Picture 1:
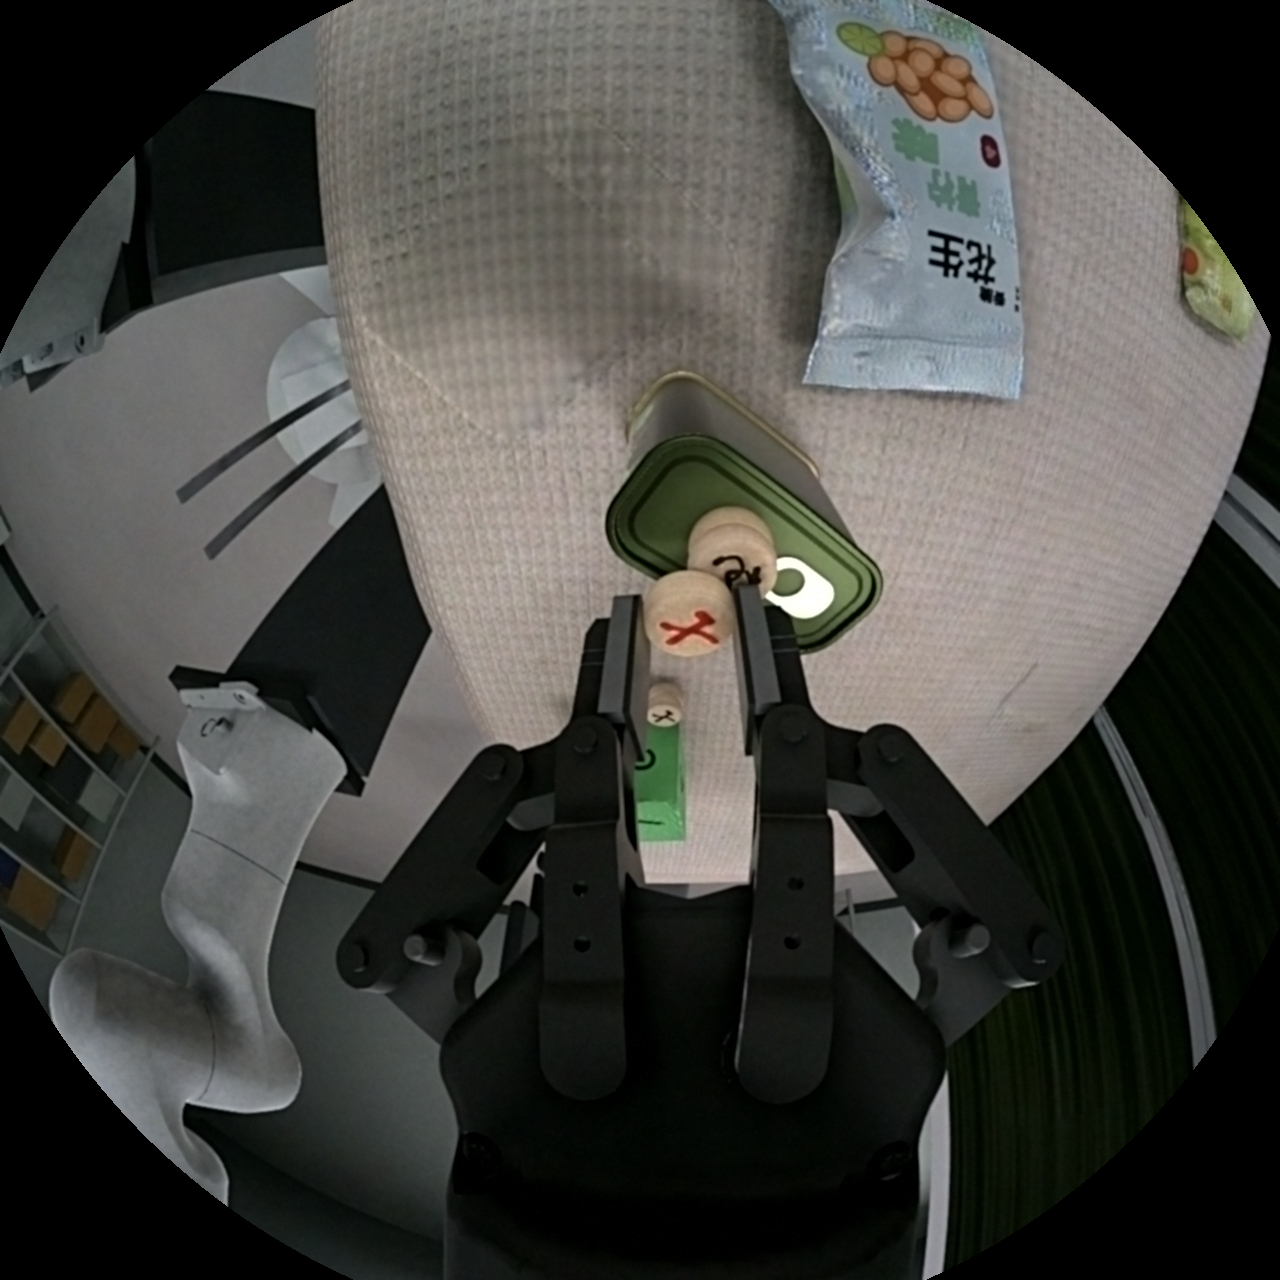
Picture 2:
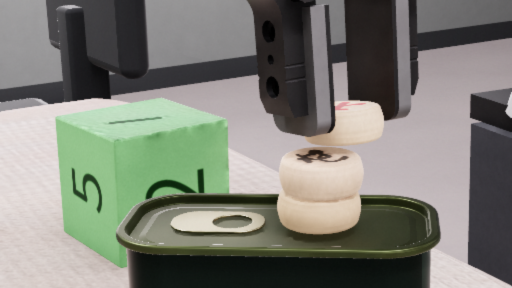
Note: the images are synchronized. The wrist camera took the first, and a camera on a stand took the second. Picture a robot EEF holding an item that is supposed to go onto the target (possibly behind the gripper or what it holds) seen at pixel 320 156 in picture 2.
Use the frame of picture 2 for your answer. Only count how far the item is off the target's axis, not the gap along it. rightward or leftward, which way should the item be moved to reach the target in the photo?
leftward
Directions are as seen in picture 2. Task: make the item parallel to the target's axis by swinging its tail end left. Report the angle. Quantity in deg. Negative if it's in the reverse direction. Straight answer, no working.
-3
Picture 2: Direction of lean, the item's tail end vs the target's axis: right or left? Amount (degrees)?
Left, 3 degrees
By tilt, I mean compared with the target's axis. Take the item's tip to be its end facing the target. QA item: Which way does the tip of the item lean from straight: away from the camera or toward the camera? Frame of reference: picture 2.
The tip leans 4° toward the camera.
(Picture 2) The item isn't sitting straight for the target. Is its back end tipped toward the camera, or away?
Away
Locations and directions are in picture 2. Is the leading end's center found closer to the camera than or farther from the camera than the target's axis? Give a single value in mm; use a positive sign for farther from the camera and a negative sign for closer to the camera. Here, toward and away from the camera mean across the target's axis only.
12.3
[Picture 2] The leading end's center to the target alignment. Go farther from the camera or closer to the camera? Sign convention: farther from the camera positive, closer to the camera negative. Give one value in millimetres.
-12.3
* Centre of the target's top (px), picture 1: (734, 577)
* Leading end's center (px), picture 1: (688, 601)
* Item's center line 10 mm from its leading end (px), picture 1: (689, 628)
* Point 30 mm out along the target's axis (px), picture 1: (748, 658)
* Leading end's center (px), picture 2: (343, 139)
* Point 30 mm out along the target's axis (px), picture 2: (319, 55)
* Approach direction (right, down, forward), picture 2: [0.03, 0.96, 0.27]
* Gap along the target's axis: 1.8 mm
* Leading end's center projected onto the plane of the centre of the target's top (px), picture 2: (343, 144)
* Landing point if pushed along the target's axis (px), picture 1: (688, 597)
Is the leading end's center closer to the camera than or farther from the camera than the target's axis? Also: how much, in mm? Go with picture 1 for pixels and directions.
Farther, 4.8 mm
